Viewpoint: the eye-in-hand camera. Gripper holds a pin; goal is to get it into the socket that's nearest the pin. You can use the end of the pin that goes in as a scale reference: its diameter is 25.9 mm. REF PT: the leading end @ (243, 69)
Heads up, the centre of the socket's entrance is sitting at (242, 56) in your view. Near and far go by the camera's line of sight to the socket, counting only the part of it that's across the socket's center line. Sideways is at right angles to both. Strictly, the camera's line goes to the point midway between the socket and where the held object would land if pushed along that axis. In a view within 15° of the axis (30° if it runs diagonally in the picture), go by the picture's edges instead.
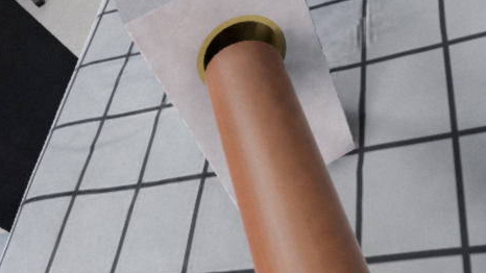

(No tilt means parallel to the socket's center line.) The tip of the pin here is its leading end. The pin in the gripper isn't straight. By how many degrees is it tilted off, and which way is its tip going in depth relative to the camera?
5.1°, tip toward the camera

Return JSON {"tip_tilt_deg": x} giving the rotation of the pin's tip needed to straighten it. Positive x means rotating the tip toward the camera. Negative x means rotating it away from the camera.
{"tip_tilt_deg": -5.1}

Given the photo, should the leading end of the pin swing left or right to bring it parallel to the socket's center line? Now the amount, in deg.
left, 9.6°
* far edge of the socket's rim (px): (259, 82)
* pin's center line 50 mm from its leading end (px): (285, 194)
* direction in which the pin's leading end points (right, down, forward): [-0.29, -0.66, 0.69]
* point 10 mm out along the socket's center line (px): (253, 73)
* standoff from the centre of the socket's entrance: 3.3 mm
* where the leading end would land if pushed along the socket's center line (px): (240, 64)
